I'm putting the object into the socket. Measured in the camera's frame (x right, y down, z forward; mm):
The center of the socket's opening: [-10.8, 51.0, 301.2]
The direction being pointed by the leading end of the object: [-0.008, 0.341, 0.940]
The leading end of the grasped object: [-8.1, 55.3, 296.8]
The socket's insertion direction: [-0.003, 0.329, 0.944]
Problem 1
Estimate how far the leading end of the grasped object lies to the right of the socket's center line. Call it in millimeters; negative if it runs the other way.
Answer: 2.7
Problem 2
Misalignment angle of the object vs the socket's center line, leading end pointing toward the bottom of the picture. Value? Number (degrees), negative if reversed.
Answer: 1
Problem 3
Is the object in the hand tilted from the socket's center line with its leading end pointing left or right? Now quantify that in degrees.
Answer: 0 degrees
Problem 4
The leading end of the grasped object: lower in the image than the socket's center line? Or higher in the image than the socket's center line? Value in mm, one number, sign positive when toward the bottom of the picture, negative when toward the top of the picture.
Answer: 5.5
